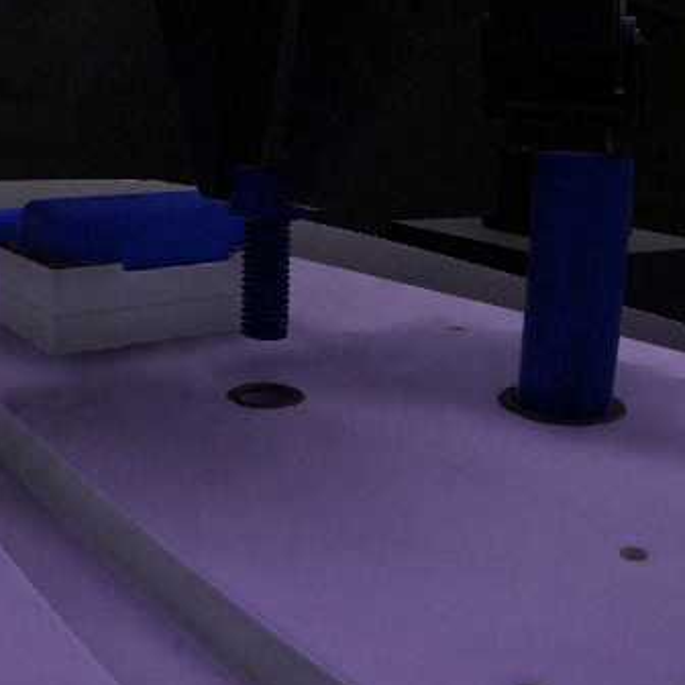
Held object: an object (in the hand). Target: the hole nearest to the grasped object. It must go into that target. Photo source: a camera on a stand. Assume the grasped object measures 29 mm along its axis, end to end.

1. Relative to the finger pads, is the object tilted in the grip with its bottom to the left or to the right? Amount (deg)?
Left, 1 degree
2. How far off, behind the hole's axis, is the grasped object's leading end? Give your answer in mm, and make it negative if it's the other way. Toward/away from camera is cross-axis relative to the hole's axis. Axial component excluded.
9.0
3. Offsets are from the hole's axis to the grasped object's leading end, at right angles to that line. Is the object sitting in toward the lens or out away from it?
out
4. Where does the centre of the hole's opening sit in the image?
[266, 395]
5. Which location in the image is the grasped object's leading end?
[264, 335]
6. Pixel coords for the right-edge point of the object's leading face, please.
[288, 336]
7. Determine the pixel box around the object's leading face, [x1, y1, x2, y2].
[240, 329, 288, 341]
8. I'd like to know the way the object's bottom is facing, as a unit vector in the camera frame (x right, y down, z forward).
[-0.05, 0.98, 0.17]
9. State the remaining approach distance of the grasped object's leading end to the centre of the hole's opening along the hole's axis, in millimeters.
7.7 mm
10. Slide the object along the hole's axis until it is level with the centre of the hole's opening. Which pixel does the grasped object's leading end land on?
[263, 378]
